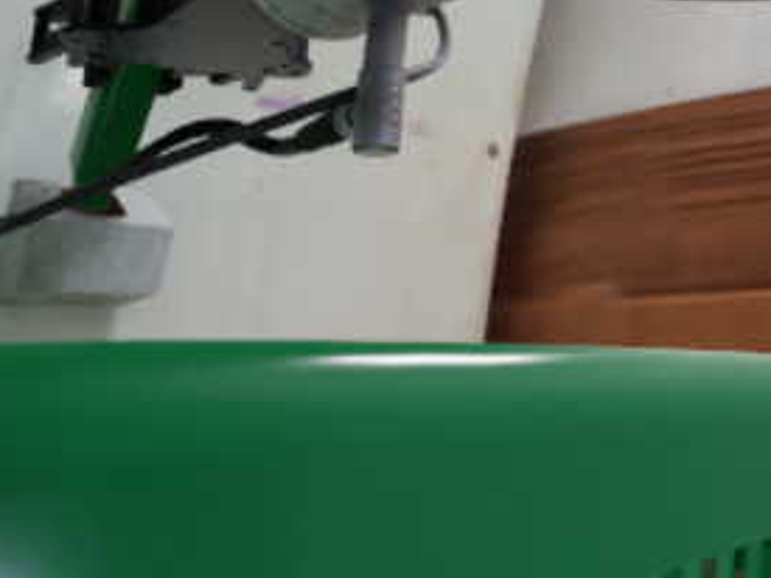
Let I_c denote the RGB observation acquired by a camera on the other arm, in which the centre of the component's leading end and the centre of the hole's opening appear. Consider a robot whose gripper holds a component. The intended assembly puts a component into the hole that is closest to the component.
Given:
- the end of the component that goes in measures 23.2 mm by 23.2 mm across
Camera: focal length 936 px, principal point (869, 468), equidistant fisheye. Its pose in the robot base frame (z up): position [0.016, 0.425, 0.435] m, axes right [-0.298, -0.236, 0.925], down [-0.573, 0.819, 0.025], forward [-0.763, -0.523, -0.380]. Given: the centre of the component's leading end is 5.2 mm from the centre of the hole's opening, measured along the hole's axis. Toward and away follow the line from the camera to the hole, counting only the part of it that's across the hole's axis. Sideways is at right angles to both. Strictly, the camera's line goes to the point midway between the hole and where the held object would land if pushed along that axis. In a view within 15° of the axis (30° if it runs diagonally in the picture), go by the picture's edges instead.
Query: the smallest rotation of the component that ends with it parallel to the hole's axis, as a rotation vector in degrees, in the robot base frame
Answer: [12, 7, -3]

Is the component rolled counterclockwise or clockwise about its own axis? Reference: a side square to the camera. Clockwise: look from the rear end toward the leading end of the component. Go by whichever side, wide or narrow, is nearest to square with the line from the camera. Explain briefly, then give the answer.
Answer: Across its leading end, its midline runs from (71, 197) to (107, 199)
Square to the camera, that would run from (71, 193) to (107, 203)
So it's rolled about 19° counterclockwise
So: Counterclockwise

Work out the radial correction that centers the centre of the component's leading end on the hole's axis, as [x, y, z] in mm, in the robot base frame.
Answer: [-1.1, -8.0, -8.3]

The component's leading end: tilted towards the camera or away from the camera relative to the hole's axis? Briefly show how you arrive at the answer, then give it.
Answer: If it were straight, the component would be seen about 70° from end-on
It's seen about 57° from end-on
Its rear end leans 70 - 57 = 13° towards the camera, so its leading end points away from the camera
So: Away
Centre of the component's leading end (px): (89, 198)
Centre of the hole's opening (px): (93, 202)
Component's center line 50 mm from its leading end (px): (124, 87)
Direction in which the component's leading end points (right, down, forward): [-0.64, 0.66, 0.39]
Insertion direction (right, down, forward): [-0.50, 0.82, 0.28]
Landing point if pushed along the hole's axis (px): (86, 210)
